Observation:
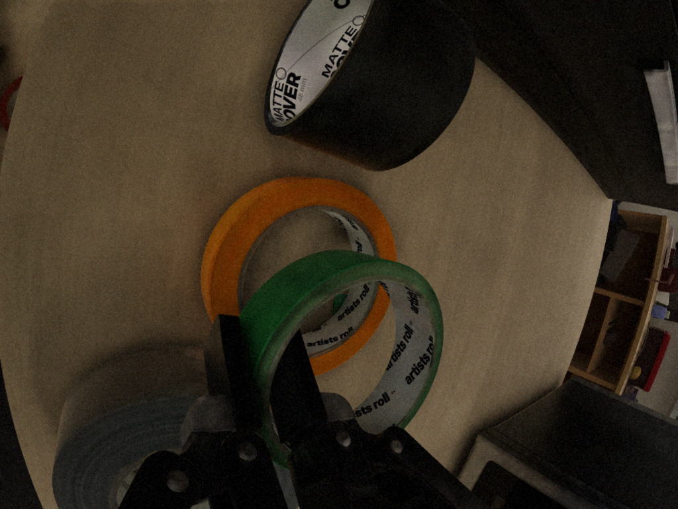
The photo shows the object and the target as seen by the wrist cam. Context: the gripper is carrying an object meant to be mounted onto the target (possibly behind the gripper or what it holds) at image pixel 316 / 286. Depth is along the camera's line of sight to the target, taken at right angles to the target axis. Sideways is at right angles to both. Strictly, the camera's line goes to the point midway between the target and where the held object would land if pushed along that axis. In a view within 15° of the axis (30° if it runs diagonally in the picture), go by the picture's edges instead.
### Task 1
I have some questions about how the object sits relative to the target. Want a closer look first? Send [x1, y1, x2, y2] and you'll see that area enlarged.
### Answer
[50, 50, 470, 470]
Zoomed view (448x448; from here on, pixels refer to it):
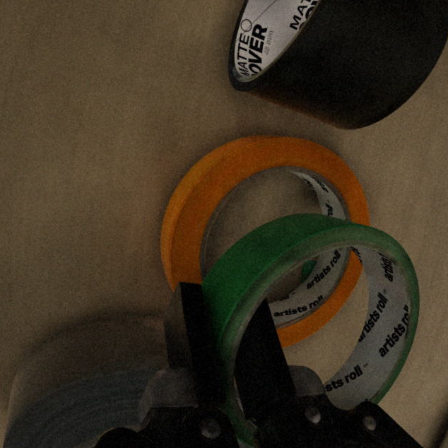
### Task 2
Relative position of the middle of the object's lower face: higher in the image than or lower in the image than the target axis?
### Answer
lower
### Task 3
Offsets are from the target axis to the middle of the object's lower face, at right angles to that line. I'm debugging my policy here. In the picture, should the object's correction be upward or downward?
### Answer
Upward
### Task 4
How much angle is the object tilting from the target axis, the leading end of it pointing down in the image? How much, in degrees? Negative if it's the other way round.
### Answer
+3
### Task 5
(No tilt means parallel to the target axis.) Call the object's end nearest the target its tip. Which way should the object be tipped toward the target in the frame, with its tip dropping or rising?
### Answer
rising
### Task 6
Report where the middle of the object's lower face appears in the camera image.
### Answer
(296, 325)
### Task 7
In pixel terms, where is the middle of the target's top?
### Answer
(283, 252)
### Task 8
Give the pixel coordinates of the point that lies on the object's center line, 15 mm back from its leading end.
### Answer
(318, 340)
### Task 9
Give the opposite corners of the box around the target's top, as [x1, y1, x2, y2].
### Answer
[168, 136, 370, 352]
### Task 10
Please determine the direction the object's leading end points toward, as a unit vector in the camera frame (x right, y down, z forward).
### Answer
[-0.56, -0.17, 0.81]
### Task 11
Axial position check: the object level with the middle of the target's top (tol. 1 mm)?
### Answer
no
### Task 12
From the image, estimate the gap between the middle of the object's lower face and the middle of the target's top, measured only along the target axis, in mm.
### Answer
33.3
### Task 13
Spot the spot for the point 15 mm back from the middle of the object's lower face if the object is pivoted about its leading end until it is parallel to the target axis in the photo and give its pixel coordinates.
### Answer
(317, 342)
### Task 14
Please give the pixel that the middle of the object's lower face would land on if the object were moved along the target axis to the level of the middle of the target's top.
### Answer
(261, 293)
